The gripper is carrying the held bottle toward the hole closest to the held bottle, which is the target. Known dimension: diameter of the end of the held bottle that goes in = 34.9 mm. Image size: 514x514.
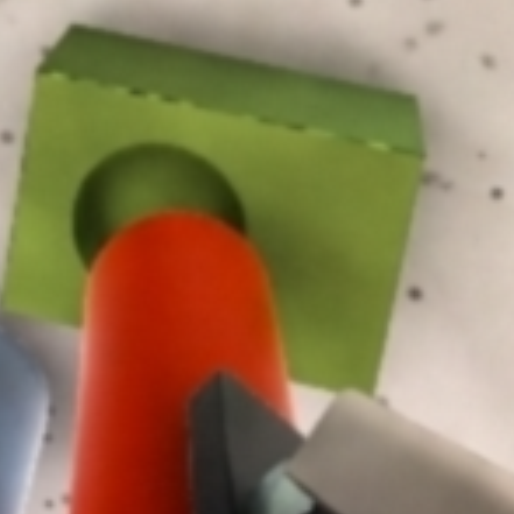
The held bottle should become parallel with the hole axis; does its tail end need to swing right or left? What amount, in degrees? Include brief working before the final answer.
Leading end at [177, 295]
30 mm back along its center line: [185, 385]
If it were straight, that would be at [152, 386]
The difference has a component of 31.6 px right
At about 6.24 px/mm, that's 31.6 / 6.24 = 5.1 mm
Its tail end leans asin(5.1 / 30) = 10° that way, so its leading end points left
Answer: left, 10 degrees
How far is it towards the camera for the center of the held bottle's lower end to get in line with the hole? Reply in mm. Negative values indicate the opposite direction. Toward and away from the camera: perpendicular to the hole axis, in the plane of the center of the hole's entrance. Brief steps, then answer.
Leading end at [177, 295], hole at [158, 228]
Gap along the axis ≈ 16.6 mm
Pushed straight in, it lands at [189, 254]
Its miss has a component of 14.1 px away from the camera
Scale that way ≈ 4.65 px/mm
Offset = 14.1 / 4.65 = 3.0 mm
Answer: 3.0
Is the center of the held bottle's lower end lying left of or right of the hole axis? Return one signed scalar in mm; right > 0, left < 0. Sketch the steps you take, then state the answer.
Leading end at [177, 295], hole at [158, 228]
Gap along the axis ≈ 16.6 mm
Pushed straight in, it lands at [189, 254]
Its miss has a component of 37.5 px right
Scale that way ≈ 5.06 px/mm
Offset = 37.5 / 5.06 = 7.4 mm
Answer: 7.4
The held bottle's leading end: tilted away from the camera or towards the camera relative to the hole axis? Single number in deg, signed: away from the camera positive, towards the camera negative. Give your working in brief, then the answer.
Leading end at [177, 295]
30 mm back along its center line: [185, 385]
If it were straight, that would be at [152, 386]
The difference has a component of 11.0 px towards the camera
At about 5.57 px/mm, that's 11.0 / 5.57 = 2.0 mm
Its tail end leans asin(2.0 / 30) = 4° that way, so its leading end points away from the camera
Answer: 4
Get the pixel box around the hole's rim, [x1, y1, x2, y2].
[72, 142, 246, 312]
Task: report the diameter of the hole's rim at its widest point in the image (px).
179 px
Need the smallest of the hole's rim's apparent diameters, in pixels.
164 px
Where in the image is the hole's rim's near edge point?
[183, 147]
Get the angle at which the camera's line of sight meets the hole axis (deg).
27 degrees
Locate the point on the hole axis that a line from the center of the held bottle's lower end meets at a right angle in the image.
[144, 267]
